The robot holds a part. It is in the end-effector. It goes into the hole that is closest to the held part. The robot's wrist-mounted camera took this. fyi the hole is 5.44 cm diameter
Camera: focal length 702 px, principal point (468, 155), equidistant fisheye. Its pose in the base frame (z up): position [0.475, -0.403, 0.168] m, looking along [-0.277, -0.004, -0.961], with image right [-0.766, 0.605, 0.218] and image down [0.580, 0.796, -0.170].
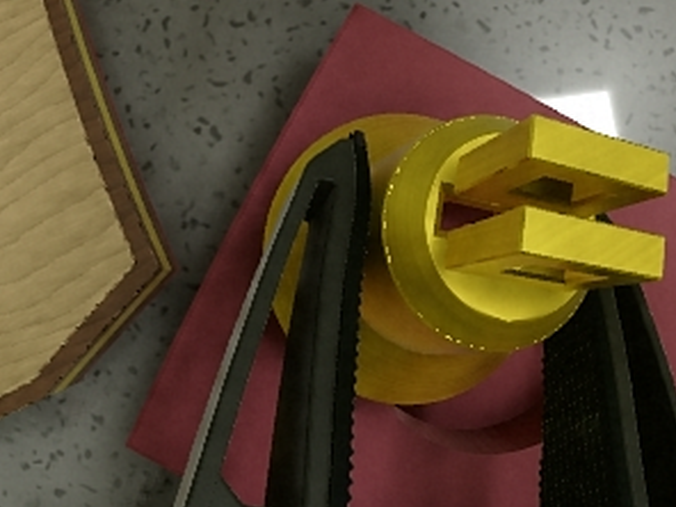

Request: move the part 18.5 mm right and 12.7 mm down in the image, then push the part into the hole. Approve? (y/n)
No. Tilt the part's back end 11.1 deg left and 4.0 deg down in the image, pivoting on its leading end. Then make that move, and push it straight in.

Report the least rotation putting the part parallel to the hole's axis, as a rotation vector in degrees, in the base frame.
[4, 11, 0]

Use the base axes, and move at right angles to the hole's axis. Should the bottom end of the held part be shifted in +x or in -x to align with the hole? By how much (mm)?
-x, 6.7 mm

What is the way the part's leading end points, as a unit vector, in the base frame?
[0.19, -0.06, -0.98]
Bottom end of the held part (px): (411, 256)
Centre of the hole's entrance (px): (496, 322)
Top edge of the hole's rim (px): (496, 186)
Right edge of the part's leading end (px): (540, 259)
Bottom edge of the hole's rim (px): (496, 454)
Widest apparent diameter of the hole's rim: 268 px
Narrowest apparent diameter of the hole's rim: 260 px
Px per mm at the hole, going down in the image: 5.0
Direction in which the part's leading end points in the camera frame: [-0.40, 0.23, 0.89]
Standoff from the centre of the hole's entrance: 9.5 mm
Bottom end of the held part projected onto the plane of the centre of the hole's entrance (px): (404, 258)
